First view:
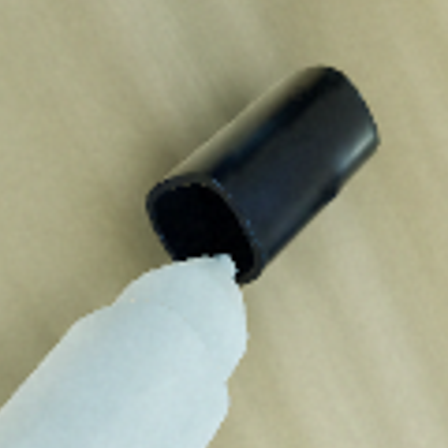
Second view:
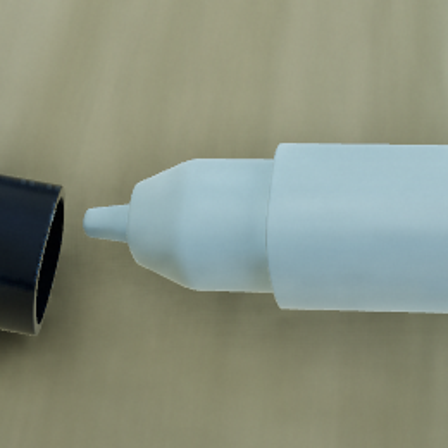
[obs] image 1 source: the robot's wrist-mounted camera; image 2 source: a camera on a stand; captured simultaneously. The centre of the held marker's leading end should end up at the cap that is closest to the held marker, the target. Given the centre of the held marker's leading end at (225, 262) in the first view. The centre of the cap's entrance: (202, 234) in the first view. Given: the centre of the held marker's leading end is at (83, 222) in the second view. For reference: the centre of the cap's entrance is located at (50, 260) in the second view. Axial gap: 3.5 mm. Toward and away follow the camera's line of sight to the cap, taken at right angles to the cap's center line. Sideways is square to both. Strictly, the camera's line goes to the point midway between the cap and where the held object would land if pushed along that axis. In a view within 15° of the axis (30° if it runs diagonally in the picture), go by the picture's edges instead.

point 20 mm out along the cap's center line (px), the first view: (110, 317)
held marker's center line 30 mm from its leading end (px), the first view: (128, 398)
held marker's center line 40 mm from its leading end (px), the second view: (404, 228)
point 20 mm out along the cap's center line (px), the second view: (204, 289)
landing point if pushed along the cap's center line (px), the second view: (55, 217)
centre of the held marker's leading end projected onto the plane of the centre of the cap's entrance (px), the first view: (240, 248)

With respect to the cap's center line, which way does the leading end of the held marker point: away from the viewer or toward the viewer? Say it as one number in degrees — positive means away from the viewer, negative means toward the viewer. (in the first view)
14

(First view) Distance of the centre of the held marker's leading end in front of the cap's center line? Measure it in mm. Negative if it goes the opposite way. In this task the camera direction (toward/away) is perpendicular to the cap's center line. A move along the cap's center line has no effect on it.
3.9

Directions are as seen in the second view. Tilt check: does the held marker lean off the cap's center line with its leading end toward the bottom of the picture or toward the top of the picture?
down

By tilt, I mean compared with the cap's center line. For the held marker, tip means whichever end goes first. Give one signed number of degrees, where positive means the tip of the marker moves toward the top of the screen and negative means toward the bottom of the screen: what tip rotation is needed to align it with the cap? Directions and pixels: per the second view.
9
